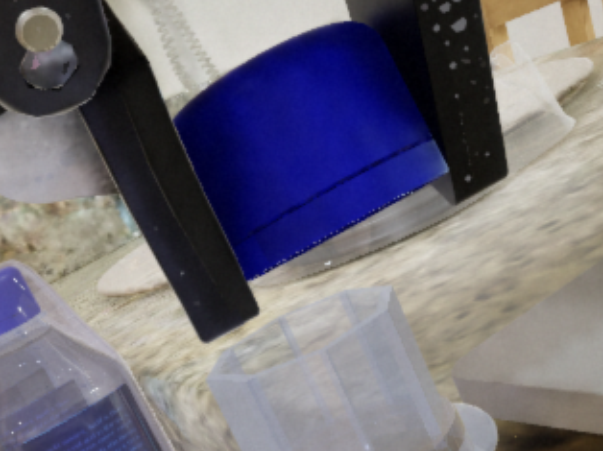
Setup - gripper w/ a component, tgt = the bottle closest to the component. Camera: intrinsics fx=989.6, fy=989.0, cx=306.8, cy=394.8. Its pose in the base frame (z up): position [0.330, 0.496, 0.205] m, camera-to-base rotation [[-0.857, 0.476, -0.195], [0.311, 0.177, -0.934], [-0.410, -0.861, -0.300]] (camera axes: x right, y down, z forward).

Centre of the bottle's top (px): (299, 331)
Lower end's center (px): (342, 230)
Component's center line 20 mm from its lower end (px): (262, 80)
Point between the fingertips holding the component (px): (322, 213)
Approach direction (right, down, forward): [0.41, 0.86, 0.30]
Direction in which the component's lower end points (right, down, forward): [0.48, 0.87, 0.11]
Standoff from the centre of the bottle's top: 0.0068 m
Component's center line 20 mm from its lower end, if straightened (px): (272, 72)
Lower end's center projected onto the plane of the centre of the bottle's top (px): (364, 280)
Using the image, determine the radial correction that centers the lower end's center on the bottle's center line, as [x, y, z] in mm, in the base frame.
[11.8, 7.2, 0.0]
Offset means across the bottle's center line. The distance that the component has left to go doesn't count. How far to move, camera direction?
10.1 mm toward the camera.
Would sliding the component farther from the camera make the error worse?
Yes
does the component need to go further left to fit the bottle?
yes
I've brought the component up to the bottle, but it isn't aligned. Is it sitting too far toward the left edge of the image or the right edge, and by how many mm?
The right edge, 9.4 mm
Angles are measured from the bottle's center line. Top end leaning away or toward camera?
away
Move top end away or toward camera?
toward
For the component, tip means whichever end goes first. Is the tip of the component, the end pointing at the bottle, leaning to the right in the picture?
Yes
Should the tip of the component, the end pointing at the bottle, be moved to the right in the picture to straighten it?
No
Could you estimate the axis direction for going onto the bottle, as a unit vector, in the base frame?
[0.00, 0.00, -1.00]
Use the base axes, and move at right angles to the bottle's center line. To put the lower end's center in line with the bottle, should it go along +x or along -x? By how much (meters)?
+x, 0.0118 m
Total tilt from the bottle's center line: 12 degrees
